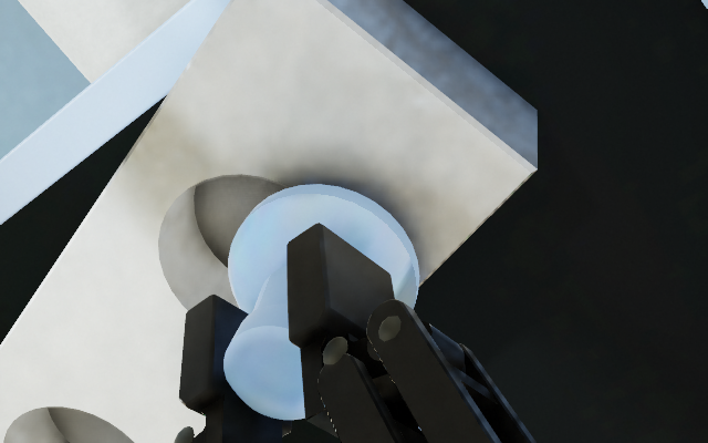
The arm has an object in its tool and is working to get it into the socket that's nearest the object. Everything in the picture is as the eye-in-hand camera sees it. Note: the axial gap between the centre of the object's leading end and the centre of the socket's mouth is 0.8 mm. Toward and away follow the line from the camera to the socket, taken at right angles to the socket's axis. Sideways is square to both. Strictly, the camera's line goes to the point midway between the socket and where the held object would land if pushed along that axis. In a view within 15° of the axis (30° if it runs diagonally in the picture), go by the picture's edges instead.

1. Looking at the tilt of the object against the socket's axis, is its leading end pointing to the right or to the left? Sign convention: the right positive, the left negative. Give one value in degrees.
1
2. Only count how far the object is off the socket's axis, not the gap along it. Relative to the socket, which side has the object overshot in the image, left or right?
Right
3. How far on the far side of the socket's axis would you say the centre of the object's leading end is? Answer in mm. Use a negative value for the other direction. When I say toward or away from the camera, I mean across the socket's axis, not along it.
-6.5
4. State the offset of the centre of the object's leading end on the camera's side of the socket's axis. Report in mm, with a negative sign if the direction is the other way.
6.5
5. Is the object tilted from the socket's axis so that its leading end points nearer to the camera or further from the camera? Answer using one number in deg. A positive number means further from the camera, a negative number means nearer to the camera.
1
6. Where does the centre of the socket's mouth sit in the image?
(251, 264)
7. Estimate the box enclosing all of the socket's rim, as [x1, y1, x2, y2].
[158, 174, 348, 344]
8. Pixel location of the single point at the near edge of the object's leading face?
(364, 195)
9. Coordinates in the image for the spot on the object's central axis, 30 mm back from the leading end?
(282, 366)
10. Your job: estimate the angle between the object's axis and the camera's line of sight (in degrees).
33°
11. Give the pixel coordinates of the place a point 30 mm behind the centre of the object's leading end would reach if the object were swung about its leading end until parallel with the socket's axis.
(284, 370)
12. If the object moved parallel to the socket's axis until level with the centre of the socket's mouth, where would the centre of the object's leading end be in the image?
(326, 268)
